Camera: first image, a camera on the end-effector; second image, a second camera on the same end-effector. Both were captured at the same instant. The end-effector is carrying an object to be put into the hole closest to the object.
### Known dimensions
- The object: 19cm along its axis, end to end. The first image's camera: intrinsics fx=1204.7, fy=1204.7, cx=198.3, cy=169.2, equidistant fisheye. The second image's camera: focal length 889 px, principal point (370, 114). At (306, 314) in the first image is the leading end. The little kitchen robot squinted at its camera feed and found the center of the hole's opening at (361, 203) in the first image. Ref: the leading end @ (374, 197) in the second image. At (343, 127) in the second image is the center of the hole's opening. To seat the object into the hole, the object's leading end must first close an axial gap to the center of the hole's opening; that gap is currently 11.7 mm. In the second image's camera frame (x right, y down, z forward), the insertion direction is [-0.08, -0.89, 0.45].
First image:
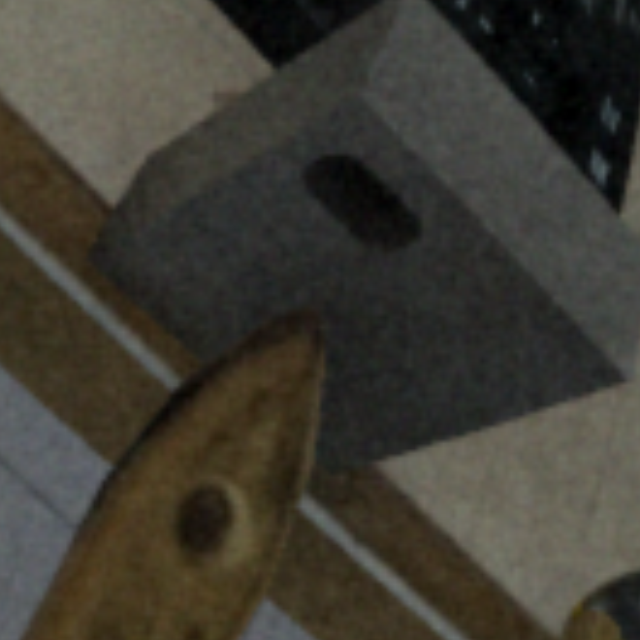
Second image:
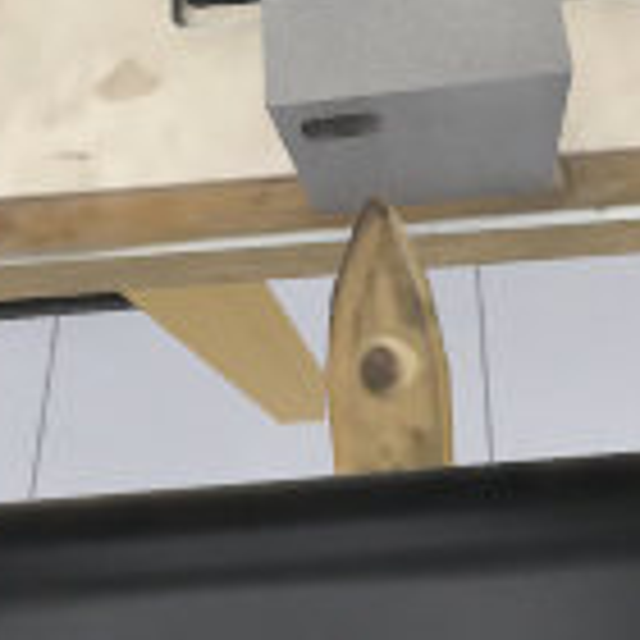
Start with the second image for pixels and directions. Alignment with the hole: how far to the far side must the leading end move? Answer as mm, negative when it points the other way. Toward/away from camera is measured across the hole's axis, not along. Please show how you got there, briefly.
The second image: leading end at (374, 197), hole at (343, 127)
The first image: leading end at (306, 314), hole at (361, 203)
Let g be the gap along the axis, d the offset away from the second image's camera, and s the offset to the right in the second image
s ≈ 5.1 mm
In the second image it looks 14.4 mm out along the axis: 0.9 g + 0.44 d - 0.01 s = 14.4
In the first image it looks -0.9 mm across the axis (right is positive): -0.58 d + 0.82 s = -0.9
Solving: g = 11.8 mm, d = 8.8 mm
=> -8.8

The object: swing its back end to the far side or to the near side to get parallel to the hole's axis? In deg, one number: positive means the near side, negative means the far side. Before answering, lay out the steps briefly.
If it were straight, the object would be seen about 69° from end-on
It's seen about 73° from end-on
Its back end leans 73 - 69 = 4° to the far side, so its leading end points to the near side
=> 4

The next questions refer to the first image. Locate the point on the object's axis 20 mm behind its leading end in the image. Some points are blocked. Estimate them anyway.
(243, 438)

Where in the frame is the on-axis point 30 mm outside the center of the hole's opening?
(284, 384)

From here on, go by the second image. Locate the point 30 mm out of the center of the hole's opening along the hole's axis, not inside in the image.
(353, 277)

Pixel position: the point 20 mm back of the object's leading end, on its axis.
(382, 299)

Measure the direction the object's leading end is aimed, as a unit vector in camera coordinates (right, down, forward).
[-0.07, -0.92, 0.38]

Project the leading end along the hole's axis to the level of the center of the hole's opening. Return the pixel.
(370, 144)

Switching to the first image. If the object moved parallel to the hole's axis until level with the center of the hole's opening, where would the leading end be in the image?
(334, 250)

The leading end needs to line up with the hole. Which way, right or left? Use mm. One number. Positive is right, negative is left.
0.9
